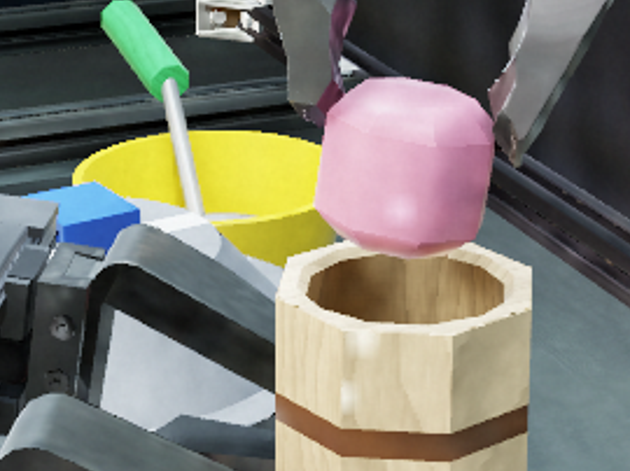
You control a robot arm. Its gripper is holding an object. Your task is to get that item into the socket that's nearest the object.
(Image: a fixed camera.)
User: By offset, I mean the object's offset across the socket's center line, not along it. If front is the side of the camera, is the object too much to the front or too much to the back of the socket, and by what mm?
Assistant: Too much to the front, 2.1 mm.

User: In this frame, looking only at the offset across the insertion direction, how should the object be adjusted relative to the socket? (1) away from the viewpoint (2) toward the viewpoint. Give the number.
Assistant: 1

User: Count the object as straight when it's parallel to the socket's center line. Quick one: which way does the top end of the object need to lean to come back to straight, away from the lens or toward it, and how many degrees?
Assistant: Toward the lens, 3°

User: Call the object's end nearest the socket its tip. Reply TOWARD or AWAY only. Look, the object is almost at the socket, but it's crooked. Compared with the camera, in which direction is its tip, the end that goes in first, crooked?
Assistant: TOWARD

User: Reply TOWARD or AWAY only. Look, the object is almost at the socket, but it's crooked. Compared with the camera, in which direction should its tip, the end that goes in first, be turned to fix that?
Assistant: AWAY

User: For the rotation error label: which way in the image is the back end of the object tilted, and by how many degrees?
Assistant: Right, 8°

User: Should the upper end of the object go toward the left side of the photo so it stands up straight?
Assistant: Yes

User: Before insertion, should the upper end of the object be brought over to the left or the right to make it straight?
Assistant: left

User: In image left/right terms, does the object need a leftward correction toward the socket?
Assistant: No

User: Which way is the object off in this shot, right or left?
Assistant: It's off to the left.
